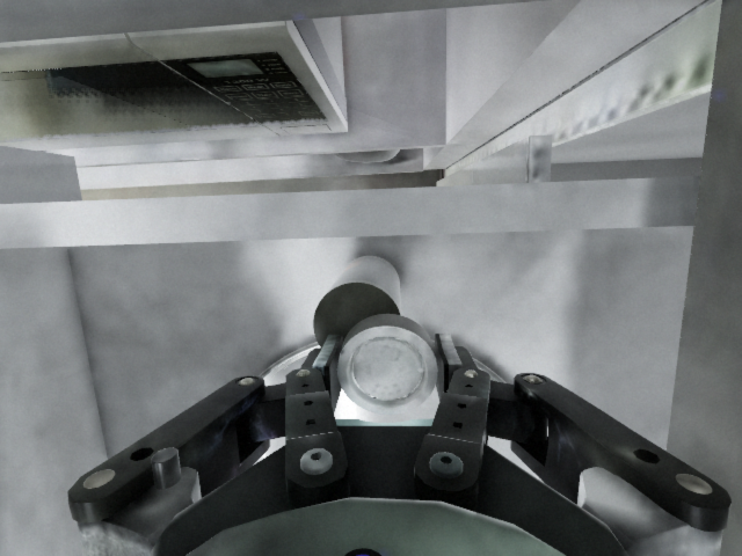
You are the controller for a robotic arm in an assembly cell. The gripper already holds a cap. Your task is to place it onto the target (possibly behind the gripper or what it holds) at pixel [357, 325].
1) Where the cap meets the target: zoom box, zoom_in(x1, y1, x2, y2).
zoom_in(270, 210, 500, 440)
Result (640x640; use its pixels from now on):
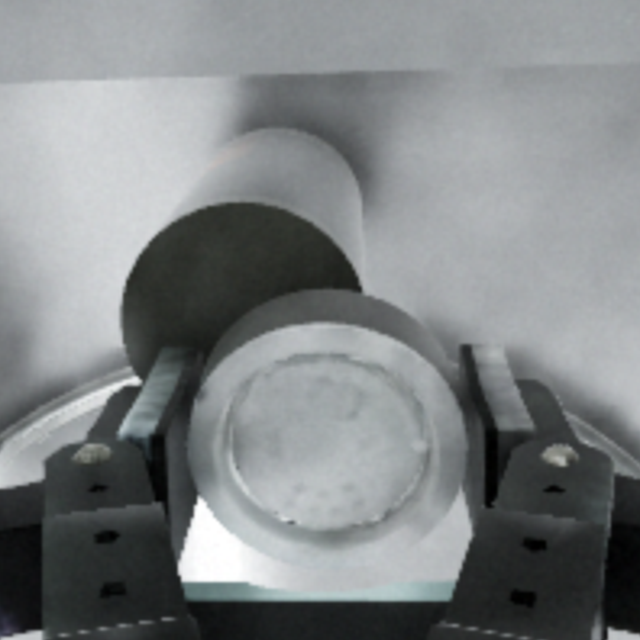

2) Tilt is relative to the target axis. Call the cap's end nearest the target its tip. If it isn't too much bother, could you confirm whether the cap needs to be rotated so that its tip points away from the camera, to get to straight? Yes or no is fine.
Yes

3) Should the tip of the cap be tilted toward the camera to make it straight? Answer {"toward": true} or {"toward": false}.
{"toward": false}

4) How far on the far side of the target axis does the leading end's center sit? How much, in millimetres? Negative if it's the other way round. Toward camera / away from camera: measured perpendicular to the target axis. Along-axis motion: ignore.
8.9

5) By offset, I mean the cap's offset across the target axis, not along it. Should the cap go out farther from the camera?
No

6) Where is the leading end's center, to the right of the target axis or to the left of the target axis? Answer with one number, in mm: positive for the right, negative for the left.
15.2

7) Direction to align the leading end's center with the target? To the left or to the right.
left

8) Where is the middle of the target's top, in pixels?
[243, 322]

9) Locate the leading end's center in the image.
[328, 408]

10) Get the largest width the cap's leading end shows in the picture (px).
261 px

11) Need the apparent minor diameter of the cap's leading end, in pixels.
229 px

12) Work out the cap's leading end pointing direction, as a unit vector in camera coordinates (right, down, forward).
[0.06, -0.31, 0.95]

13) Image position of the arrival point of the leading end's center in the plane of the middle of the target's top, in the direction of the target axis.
[328, 386]

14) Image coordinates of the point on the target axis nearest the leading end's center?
[238, 341]
